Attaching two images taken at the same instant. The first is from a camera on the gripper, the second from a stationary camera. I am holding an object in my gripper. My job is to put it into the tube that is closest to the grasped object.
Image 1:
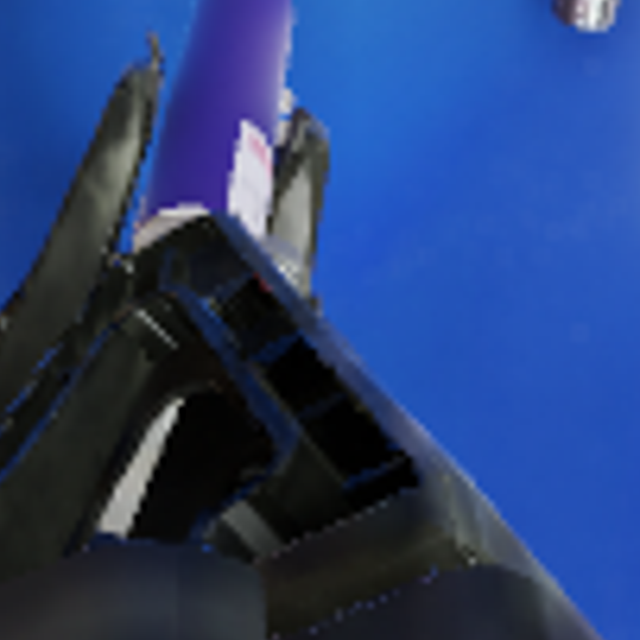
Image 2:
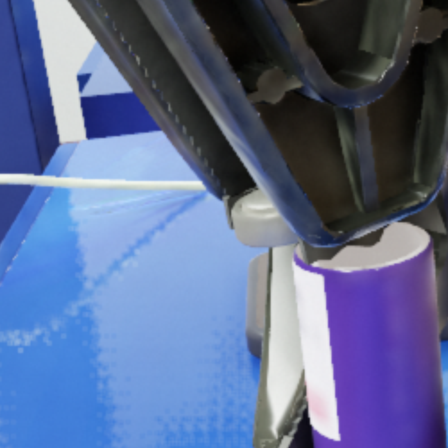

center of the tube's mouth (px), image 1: (194, 257)
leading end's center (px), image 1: (262, 269)
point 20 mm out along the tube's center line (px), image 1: (171, 391)
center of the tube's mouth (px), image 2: (362, 245)
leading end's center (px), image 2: (283, 230)
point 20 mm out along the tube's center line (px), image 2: (339, 28)
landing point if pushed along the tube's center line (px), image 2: (286, 254)
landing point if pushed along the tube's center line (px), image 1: (264, 254)

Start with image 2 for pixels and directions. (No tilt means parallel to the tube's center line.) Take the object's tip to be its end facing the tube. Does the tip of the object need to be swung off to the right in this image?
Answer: No.

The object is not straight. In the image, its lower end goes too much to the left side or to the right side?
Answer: right

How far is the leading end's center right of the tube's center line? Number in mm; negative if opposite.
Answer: -6.9

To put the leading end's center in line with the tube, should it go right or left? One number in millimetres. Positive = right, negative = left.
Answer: 6.9

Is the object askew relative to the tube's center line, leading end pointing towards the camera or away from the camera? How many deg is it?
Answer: 1° towards
